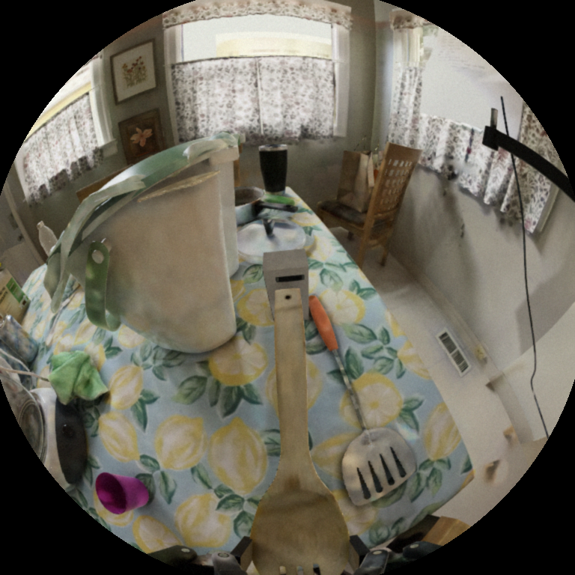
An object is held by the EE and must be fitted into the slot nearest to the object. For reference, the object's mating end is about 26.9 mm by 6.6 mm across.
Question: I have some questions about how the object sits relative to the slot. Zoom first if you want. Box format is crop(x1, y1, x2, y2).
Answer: crop(210, 250, 320, 360)
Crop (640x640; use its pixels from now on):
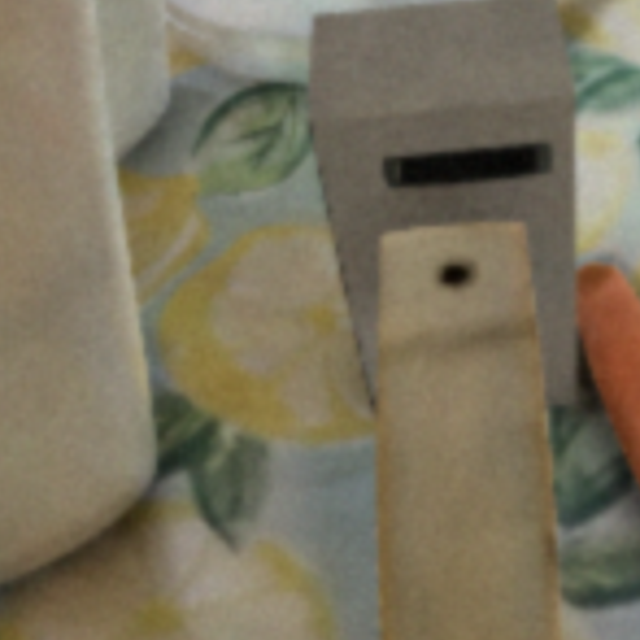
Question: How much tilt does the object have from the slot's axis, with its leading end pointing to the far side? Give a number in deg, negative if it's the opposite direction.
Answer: 2
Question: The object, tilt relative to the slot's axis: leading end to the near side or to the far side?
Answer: Far side
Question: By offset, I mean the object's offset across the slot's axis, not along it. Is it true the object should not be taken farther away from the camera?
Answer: No
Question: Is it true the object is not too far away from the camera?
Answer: Yes
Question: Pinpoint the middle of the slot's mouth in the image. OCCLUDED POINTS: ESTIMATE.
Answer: (468, 166)
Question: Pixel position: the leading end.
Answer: (451, 234)
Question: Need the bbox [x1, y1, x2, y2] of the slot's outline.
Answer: [396, 146, 538, 184]
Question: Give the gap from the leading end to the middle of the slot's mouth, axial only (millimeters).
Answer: 20
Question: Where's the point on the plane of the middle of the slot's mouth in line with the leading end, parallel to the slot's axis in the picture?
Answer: (445, 158)
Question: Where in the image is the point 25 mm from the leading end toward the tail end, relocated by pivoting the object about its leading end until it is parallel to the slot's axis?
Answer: (459, 342)
